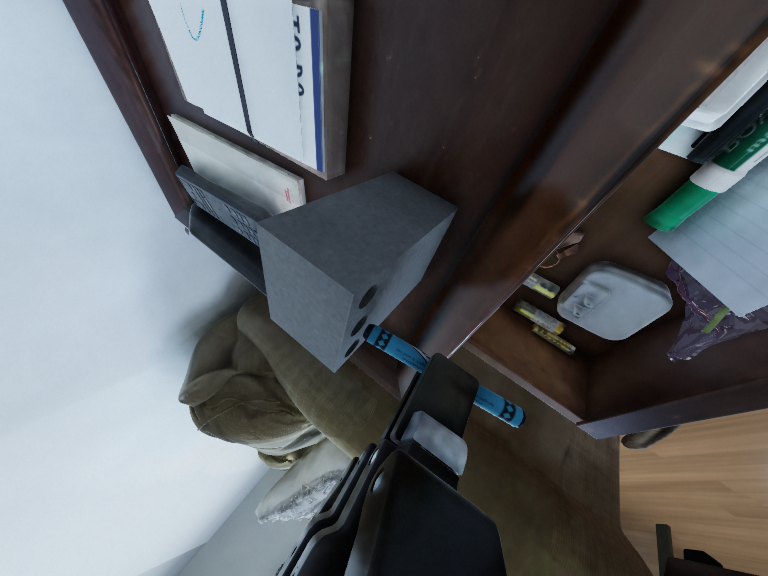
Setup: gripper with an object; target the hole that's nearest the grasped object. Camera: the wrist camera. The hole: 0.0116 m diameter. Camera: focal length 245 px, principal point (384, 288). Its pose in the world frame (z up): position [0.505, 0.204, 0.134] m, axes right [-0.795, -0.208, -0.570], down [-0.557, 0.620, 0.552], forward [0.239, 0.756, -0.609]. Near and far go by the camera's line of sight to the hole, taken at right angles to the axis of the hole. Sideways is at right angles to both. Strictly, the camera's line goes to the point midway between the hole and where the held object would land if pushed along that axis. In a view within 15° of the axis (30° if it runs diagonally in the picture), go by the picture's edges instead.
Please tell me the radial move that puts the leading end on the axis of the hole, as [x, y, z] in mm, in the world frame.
[0.0, -1.9, 1.3]

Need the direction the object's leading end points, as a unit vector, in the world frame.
[0.98, -0.08, 0.19]

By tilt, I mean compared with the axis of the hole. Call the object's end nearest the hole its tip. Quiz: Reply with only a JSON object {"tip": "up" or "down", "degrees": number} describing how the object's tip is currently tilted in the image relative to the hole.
{"tip": "down", "degrees": 7}

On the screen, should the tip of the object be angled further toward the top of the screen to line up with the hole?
Yes

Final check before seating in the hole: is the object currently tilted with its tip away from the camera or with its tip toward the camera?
It is tilted with its tip 9° toward the camera.

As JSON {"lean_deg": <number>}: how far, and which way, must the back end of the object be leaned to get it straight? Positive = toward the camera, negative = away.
{"lean_deg": 9}

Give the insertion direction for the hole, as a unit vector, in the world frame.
[1.00, 0.00, 0.00]

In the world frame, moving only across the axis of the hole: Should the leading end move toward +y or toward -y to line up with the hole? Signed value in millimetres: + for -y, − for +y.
1.9
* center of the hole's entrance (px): (359, 325)
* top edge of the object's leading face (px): (369, 322)
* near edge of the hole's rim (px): (356, 323)
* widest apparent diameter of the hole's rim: 27 px
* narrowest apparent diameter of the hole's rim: 6 px
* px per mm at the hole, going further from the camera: 0.5
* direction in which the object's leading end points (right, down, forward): [-0.87, -0.49, 0.06]
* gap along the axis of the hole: 2.5 mm
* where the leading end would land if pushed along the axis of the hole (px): (360, 326)
